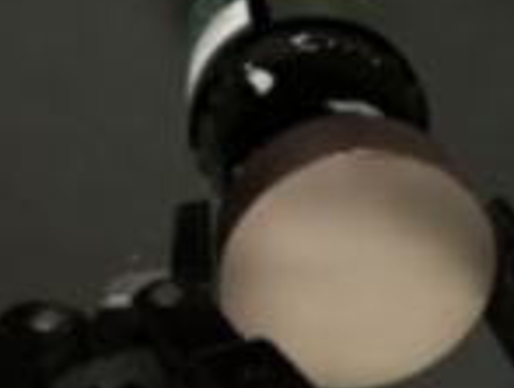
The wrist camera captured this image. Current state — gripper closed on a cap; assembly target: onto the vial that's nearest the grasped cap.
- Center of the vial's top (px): (326, 193)
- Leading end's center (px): (345, 235)
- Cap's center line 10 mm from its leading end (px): (354, 261)
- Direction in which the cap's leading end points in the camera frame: [-0.03, -0.50, 0.86]
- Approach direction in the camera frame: [-0.03, -0.57, 0.82]
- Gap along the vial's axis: 21.6 mm
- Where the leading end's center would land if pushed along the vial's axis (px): (330, 180)
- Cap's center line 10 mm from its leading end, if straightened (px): (354, 264)
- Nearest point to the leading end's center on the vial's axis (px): (341, 249)
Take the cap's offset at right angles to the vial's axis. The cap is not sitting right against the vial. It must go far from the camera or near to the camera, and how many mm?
Far from the camera, by 3.2 mm.
